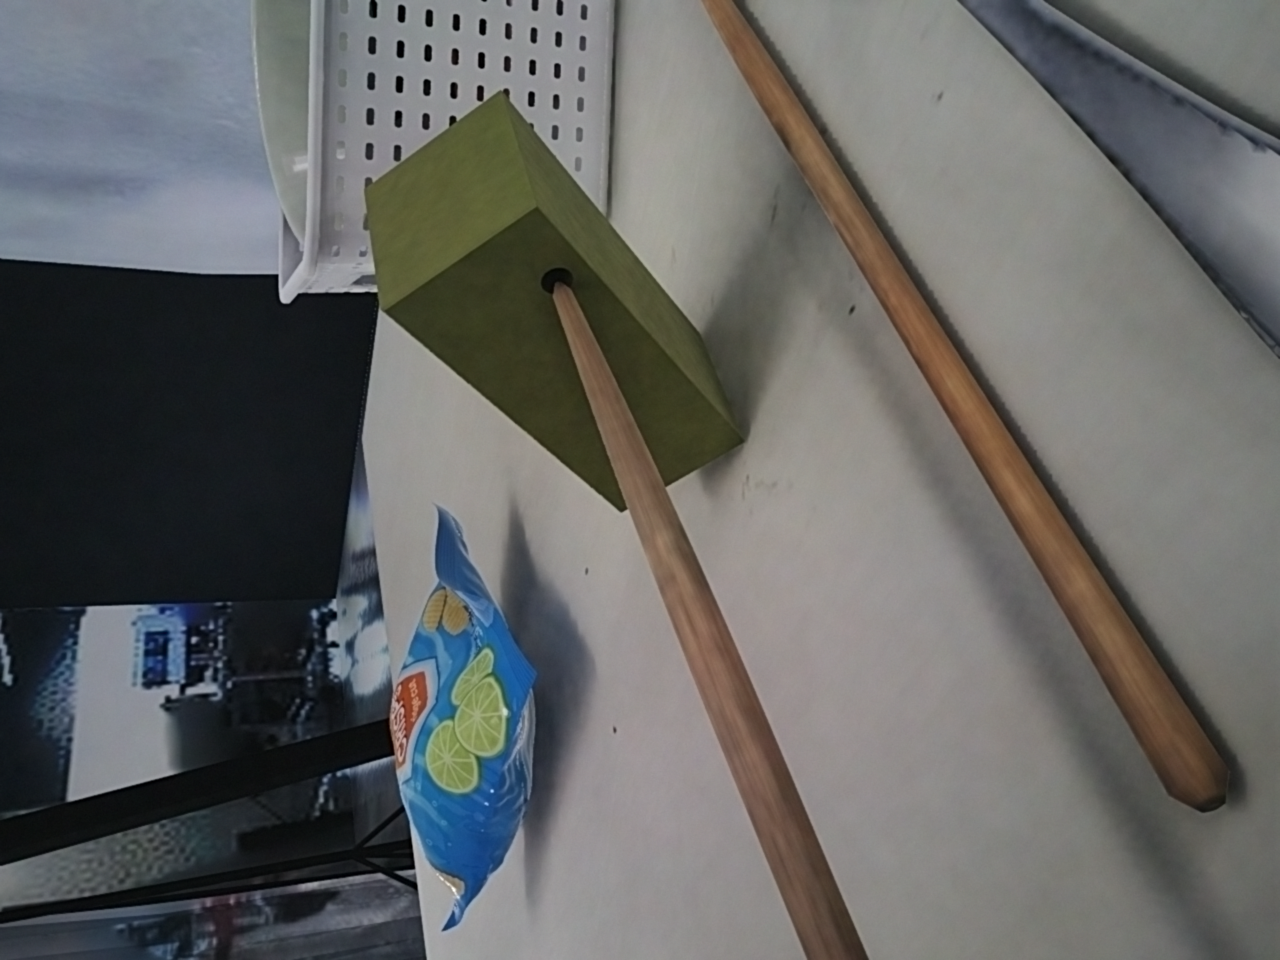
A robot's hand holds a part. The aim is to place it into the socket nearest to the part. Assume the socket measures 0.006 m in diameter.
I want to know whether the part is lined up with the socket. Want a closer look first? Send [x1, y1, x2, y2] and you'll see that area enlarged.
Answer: [480, 260, 620, 400]
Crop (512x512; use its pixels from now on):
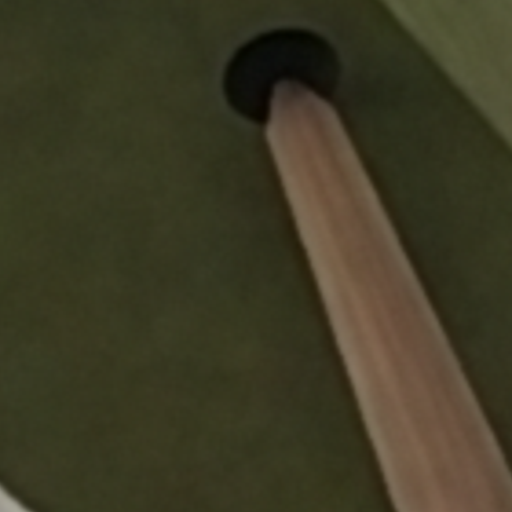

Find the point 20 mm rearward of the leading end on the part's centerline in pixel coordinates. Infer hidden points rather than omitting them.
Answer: [393, 349]

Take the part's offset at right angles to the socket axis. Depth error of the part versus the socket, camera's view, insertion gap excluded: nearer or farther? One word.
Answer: farther

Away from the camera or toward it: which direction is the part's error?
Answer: Away from the camera.

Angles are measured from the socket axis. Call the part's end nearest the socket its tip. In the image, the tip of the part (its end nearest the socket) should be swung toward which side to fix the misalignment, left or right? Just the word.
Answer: right

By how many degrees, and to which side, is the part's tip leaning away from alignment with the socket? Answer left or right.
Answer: 4 degrees, left

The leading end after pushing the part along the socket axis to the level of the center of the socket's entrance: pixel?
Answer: [285, 86]

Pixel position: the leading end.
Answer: [286, 88]

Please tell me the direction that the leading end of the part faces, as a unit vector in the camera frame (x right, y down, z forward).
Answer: [-0.30, -0.73, 0.61]

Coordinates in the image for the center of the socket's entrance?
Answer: [281, 76]

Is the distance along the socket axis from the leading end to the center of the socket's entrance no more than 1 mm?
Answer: yes
